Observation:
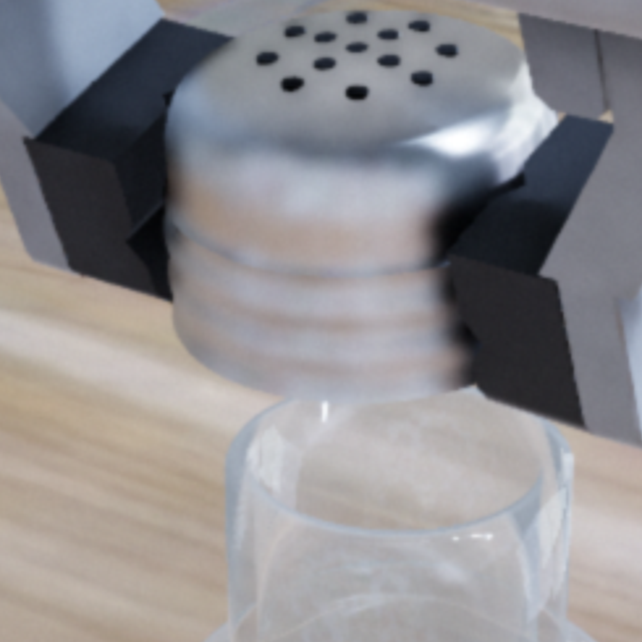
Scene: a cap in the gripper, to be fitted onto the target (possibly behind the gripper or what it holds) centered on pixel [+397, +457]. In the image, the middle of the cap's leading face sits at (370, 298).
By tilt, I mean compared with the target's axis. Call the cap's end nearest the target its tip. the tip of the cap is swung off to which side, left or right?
right
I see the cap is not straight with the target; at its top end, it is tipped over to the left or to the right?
It is tipped to the left.
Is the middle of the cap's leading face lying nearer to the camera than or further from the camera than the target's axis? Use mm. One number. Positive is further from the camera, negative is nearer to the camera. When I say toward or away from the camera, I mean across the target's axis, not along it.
-3.2
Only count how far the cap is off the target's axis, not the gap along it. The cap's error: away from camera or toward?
Toward the camera.
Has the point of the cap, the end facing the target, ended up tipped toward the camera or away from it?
Away from it
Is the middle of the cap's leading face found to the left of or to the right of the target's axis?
left
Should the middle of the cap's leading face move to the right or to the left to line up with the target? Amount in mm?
right, 2.2 mm
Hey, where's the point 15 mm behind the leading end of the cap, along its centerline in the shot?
(361, 134)
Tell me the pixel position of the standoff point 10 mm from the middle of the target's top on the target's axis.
(397, 353)
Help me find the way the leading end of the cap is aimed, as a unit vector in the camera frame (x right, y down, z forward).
[0.05, 0.88, 0.48]
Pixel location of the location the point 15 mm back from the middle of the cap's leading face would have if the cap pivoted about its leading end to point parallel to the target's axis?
(368, 128)
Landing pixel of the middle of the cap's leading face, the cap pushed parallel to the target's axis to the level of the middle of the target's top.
(371, 475)
